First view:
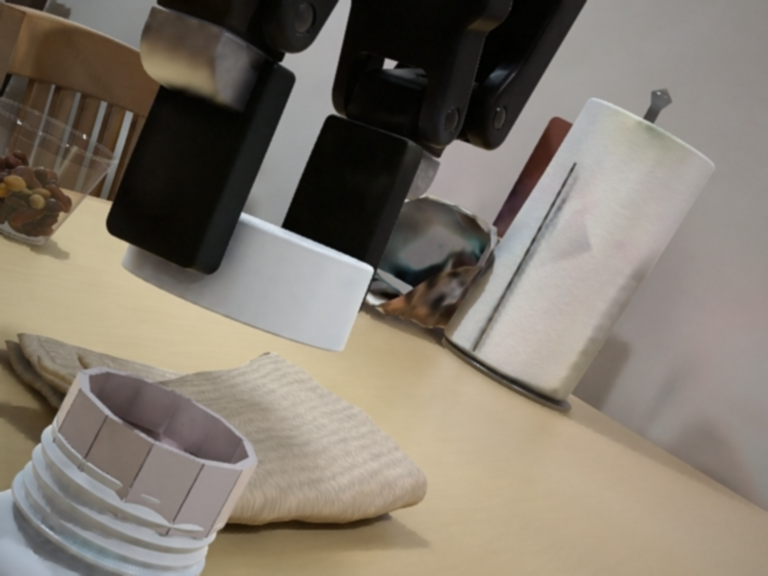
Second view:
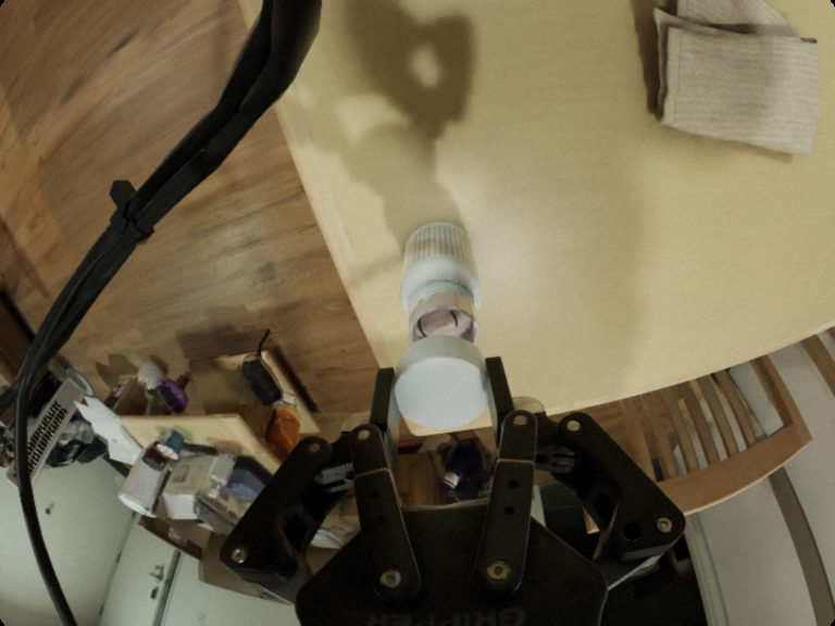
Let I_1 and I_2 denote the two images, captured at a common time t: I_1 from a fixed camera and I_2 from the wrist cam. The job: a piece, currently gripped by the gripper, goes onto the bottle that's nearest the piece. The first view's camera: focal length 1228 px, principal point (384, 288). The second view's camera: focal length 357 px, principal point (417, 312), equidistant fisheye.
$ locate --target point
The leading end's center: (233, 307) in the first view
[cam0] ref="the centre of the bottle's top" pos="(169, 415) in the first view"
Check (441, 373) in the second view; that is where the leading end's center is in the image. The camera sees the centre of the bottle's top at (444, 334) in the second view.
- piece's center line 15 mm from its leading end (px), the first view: (262, 233)
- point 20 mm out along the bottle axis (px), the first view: (216, 325)
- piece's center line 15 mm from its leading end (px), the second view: (442, 393)
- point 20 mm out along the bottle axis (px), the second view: (445, 360)
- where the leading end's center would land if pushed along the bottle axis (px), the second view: (440, 339)
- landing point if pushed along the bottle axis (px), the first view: (172, 423)
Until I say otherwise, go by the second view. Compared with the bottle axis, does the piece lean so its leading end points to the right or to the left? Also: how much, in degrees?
0°
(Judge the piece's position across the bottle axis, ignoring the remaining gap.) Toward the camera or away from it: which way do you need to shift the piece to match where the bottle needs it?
Toward
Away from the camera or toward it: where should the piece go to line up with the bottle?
Toward it
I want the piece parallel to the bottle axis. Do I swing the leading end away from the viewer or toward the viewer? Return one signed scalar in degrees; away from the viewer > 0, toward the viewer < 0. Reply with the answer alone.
-8
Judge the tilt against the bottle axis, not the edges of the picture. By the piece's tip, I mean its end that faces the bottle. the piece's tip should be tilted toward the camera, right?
yes
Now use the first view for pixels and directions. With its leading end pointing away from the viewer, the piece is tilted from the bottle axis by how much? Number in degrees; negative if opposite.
-5
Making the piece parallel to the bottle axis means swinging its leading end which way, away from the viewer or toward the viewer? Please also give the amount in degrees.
away, 5°
